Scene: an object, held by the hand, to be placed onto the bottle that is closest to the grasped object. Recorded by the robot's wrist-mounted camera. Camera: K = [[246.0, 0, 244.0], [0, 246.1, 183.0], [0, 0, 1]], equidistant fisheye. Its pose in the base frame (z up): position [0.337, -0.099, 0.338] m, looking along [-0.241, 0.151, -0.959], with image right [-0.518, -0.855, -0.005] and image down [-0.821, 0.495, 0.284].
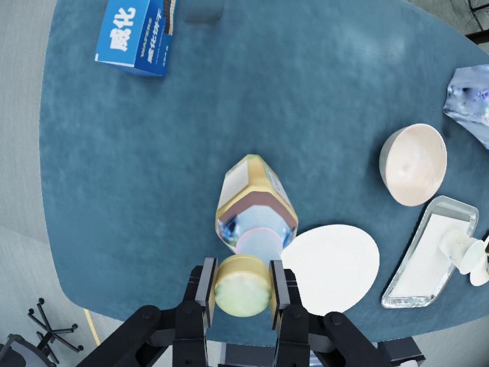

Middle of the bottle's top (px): x=261, y=264
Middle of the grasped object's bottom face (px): x=242, y=276
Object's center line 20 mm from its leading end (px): x=242, y=295
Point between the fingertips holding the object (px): x=243, y=277
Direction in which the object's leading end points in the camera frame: [0.00, -0.17, 0.99]
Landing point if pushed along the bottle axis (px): x=243, y=264
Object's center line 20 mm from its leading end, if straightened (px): x=242, y=298

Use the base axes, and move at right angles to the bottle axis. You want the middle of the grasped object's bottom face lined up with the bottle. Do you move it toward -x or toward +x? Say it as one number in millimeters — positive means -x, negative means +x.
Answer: 6.1

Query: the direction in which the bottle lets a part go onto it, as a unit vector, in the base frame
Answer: [0.00, 0.00, -1.00]

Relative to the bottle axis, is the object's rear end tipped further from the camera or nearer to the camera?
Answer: Nearer

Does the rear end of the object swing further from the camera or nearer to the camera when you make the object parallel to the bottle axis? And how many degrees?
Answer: Further, 7 deg
